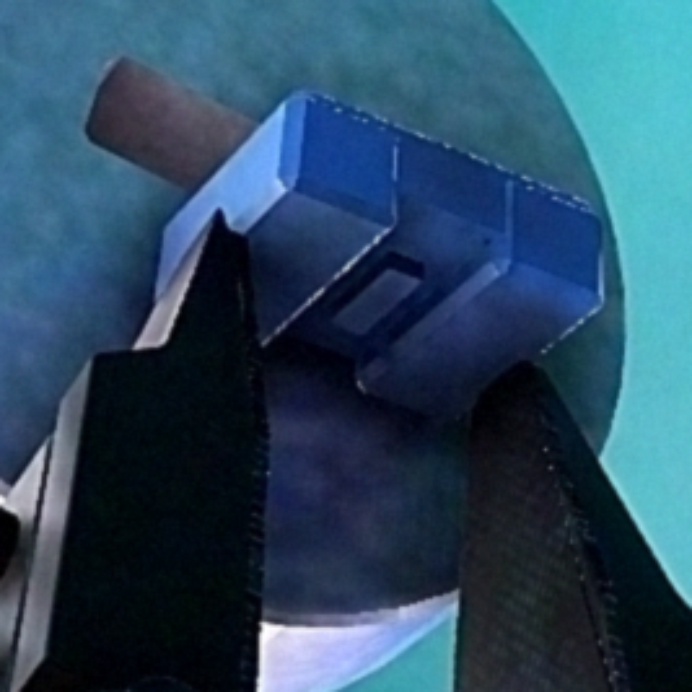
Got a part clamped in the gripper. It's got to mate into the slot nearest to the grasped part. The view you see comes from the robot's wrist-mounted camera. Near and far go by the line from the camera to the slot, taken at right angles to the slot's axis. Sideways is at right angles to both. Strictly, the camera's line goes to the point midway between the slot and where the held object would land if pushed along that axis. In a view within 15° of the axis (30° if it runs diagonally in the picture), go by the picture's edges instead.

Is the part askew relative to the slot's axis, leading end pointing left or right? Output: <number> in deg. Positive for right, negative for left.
-1
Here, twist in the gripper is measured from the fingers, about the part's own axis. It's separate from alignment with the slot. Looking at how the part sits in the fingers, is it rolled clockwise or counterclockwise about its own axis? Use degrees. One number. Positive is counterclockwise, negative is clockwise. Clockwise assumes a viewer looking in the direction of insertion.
7
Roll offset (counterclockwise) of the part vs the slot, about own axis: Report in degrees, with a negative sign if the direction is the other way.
7
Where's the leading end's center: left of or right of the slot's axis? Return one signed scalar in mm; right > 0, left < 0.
13.2
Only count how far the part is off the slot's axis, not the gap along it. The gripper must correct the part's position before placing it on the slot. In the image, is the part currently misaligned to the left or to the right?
To the right
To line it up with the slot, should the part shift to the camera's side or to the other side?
the other side
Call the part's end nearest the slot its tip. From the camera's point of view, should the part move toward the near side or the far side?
Toward the far side.
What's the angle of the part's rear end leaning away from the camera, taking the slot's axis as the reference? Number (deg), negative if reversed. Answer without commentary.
0
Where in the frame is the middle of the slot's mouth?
(245,167)
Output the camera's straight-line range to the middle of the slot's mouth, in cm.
21.0 cm
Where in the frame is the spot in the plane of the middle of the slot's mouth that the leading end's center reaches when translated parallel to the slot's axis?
(302,329)
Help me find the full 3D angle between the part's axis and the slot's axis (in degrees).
1
